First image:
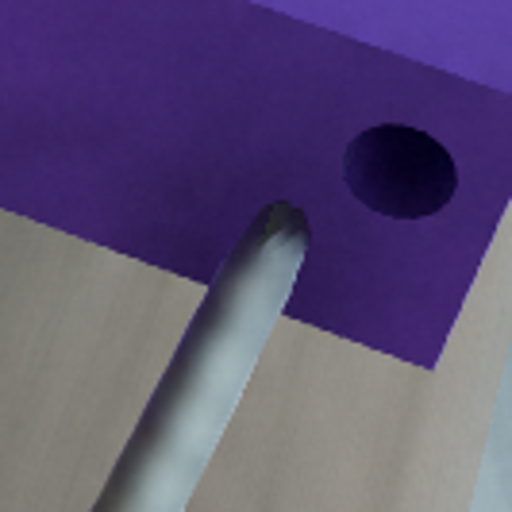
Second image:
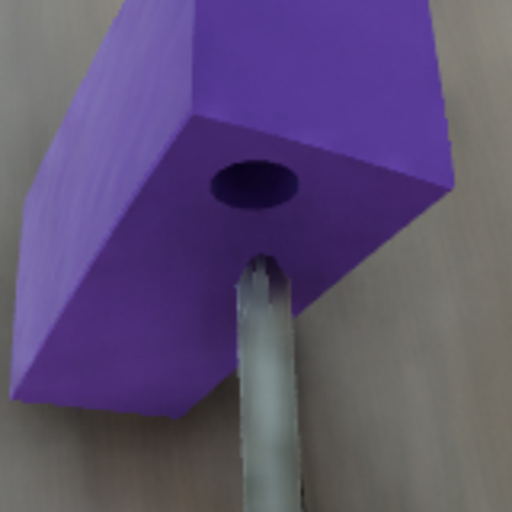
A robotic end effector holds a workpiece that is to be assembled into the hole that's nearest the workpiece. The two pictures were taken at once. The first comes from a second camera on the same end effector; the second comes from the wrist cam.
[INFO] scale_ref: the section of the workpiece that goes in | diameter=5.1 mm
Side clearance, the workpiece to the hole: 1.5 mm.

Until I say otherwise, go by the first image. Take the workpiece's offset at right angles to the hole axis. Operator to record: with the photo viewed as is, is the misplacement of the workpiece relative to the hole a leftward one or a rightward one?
Leftward
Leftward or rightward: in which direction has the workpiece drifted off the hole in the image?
Leftward
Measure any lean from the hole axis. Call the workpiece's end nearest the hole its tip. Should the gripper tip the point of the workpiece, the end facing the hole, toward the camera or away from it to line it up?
Away from it
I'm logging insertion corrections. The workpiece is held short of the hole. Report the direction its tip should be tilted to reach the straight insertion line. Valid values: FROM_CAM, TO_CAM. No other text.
FROM_CAM
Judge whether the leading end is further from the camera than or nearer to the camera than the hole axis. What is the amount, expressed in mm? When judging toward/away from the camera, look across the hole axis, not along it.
further, 4 mm
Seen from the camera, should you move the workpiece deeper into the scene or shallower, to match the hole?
Shallower
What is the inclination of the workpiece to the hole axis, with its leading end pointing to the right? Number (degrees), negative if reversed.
3
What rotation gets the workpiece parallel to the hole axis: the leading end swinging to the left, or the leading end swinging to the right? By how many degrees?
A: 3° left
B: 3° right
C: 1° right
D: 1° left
A
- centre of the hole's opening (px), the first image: [399, 172]
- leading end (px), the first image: [291, 208]
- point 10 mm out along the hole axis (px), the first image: [368, 257]
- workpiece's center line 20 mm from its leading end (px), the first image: [197, 391]
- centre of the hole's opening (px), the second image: [254, 186]
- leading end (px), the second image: [261, 255]
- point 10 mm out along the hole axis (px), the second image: [256, 277]
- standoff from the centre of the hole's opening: 3 mm
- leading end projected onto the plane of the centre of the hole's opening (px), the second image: [261, 226]
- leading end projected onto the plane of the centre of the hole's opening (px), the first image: [302, 180]
